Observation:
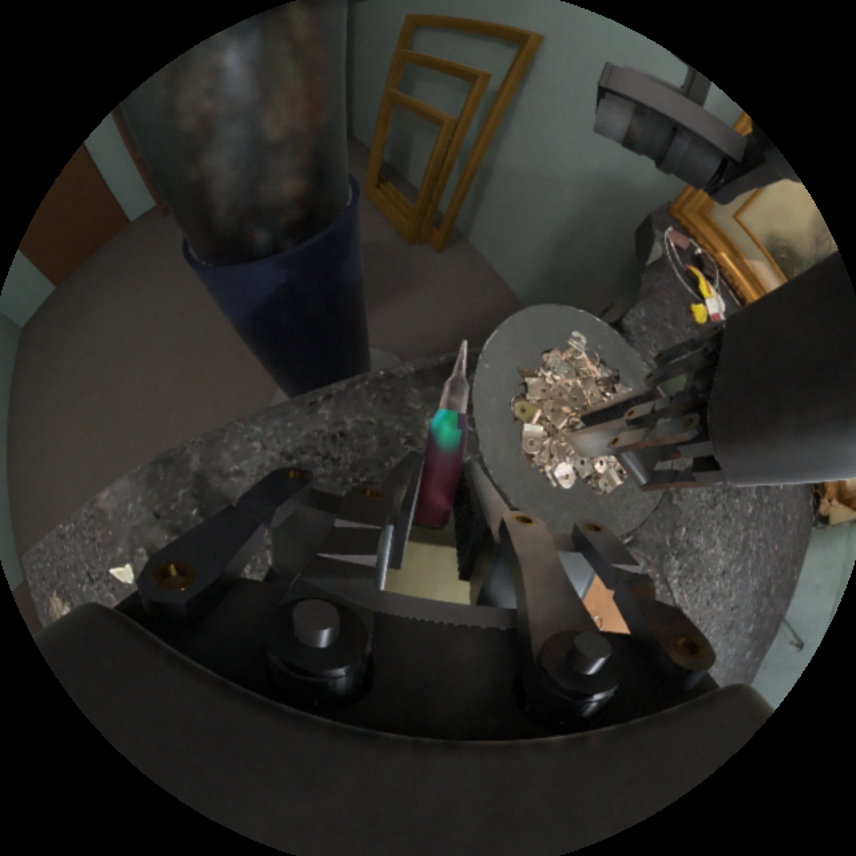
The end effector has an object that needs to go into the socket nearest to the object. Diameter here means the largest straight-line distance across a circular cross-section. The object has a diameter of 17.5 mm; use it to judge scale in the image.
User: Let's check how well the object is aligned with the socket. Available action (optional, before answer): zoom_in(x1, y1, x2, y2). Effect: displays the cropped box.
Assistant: zoom_in(330, 400, 510, 580)
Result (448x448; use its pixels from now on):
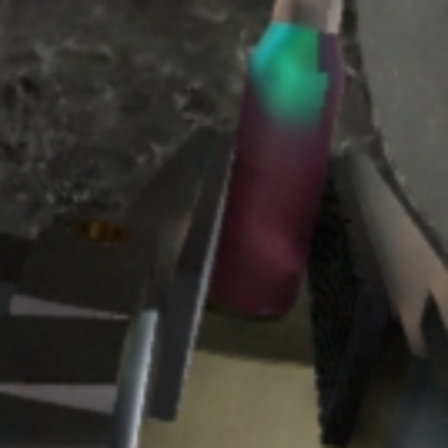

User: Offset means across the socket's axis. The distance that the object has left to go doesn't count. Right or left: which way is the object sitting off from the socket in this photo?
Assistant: right

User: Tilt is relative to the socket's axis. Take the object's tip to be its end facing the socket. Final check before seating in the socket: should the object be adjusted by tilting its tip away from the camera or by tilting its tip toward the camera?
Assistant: It should be adjusted by tilting its tip 5° toward the camera.

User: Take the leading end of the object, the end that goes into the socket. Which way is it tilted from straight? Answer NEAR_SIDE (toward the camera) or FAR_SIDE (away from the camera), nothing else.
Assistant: FAR_SIDE

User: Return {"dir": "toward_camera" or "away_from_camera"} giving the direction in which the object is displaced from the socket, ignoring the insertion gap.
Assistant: {"dir": "toward_camera"}

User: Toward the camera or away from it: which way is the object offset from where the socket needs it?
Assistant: Toward
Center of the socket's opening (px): (237, 307)
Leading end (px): (251, 299)
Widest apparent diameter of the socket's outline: 98 px
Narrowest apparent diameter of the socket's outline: 23 px
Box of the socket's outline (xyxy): [189, 293, 285, 322]
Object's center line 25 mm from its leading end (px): (277, 170)
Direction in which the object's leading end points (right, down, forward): [-0.18, 0.98, 0.03]
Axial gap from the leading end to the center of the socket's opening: 4.7 mm
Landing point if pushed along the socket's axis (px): (246, 323)
